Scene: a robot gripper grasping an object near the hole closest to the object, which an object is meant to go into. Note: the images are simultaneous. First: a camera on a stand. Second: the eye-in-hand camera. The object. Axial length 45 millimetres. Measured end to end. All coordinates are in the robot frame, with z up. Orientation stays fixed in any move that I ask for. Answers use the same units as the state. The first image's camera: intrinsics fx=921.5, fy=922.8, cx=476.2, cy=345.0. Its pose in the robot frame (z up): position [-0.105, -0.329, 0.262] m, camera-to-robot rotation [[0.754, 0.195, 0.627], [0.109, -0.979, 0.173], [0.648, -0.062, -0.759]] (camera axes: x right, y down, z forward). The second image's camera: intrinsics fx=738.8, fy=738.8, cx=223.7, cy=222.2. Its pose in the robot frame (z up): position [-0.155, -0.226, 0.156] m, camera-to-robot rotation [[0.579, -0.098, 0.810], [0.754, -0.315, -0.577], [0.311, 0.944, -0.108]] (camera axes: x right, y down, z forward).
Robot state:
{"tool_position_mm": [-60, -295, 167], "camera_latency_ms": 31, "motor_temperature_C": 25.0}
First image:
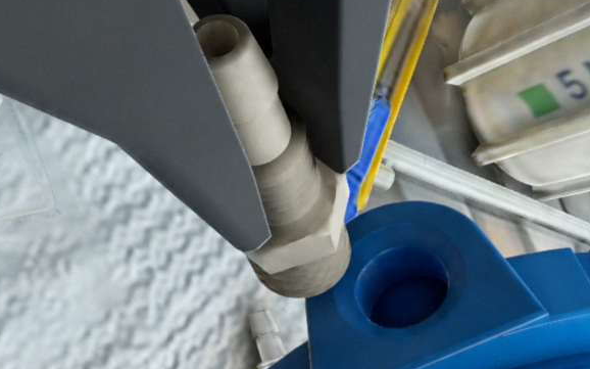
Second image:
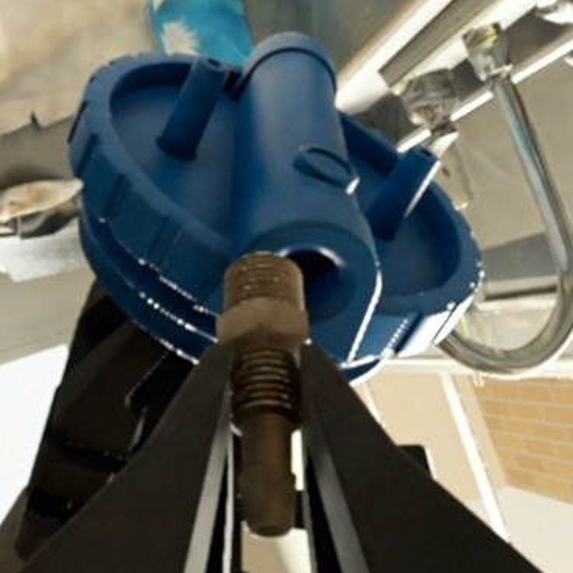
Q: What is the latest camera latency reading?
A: 31 ms

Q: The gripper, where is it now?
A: [-60, -295, 167]

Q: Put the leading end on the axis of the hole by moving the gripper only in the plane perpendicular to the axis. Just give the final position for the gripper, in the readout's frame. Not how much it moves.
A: [-53, -293, 176]
